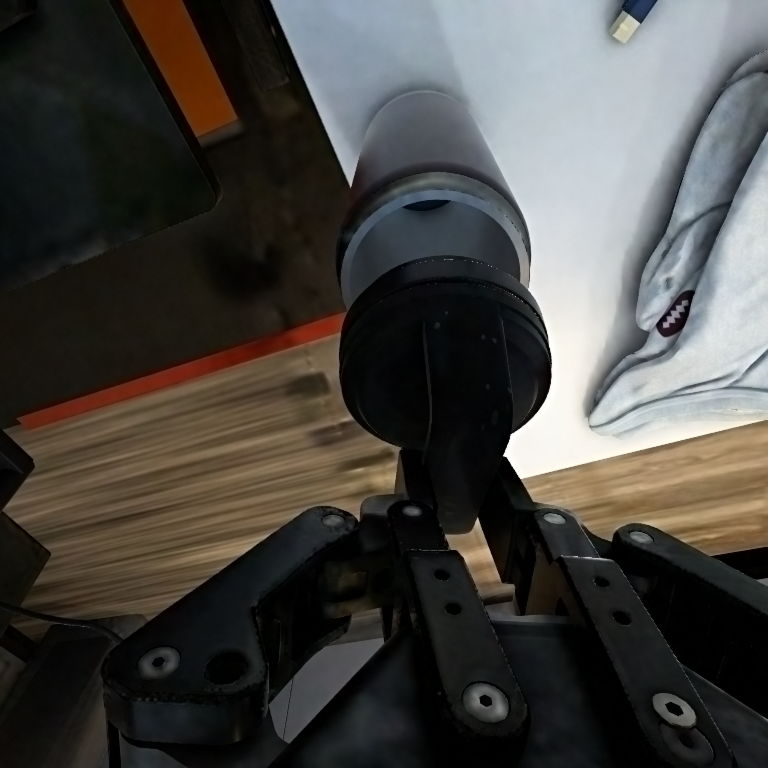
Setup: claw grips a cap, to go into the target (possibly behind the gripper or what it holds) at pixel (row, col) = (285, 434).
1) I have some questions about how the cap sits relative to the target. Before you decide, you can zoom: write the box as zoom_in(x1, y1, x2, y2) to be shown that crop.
zoom_in(240, 130, 670, 560)
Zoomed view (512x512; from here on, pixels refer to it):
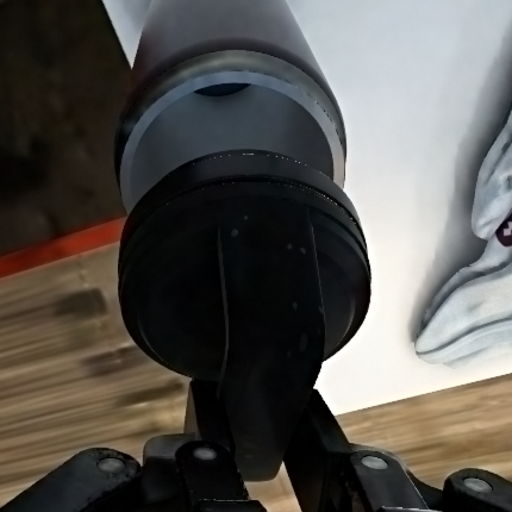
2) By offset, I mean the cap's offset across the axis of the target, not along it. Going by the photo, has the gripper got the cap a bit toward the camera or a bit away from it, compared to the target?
A bit away from the camera, 10.5 mm.
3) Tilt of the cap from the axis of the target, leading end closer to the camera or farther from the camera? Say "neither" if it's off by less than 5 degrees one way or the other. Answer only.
Closer
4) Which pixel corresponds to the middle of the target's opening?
(231, 184)
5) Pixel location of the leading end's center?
(237, 238)
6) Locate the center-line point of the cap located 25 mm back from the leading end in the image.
(242, 293)
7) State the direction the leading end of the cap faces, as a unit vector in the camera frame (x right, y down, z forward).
[0.01, -0.73, 0.68]
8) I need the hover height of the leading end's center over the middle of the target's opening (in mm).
19.0
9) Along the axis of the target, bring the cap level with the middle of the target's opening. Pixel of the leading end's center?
(235, 211)
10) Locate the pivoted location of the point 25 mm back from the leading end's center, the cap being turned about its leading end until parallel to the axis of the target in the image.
(242, 281)
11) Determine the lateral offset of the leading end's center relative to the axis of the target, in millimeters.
10.6
